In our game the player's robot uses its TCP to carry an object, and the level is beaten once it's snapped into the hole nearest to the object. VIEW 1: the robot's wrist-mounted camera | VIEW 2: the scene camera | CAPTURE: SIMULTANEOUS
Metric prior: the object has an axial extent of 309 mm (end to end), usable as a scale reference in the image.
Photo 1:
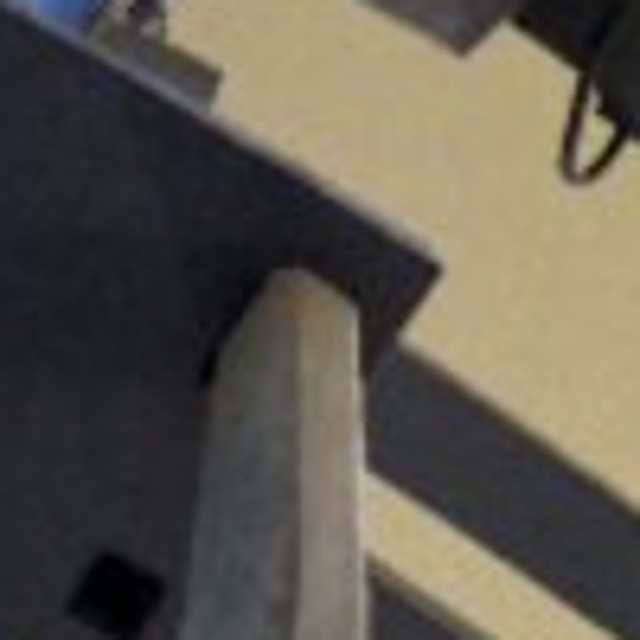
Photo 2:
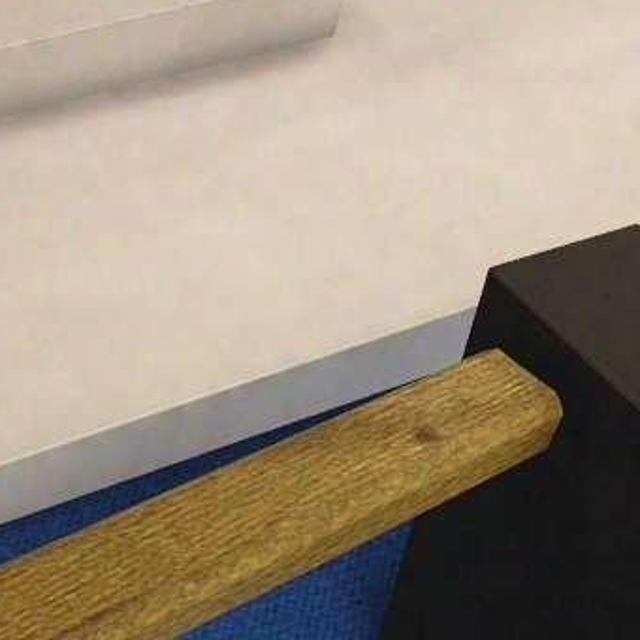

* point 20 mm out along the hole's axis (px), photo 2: (450, 439)
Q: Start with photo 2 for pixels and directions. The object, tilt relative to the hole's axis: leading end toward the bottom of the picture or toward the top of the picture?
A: up
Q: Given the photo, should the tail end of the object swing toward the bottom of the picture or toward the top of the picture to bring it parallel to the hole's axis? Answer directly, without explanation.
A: up
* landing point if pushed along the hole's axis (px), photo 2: (538, 391)
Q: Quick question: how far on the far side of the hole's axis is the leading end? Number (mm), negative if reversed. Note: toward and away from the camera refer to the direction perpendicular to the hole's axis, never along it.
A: 2.3
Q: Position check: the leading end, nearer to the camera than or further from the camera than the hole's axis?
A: further
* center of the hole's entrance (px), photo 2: (552, 405)
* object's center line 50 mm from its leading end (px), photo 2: (289, 509)
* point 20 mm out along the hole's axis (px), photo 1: (276, 384)
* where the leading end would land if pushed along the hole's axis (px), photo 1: (287, 334)
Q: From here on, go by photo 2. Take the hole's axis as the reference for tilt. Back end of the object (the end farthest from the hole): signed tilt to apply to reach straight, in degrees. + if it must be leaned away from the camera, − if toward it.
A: 8°
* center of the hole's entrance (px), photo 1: (272, 358)
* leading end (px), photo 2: (518, 398)
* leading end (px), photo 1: (288, 338)
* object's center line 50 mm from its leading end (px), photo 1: (277, 482)
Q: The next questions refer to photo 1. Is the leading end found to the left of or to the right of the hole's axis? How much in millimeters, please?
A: right, 1.7 mm
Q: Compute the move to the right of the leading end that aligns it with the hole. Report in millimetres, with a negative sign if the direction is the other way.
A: -1.7
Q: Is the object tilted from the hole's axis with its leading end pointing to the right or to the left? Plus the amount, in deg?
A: right, 3 degrees
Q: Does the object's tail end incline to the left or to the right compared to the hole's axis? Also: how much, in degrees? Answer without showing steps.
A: left, 3 degrees
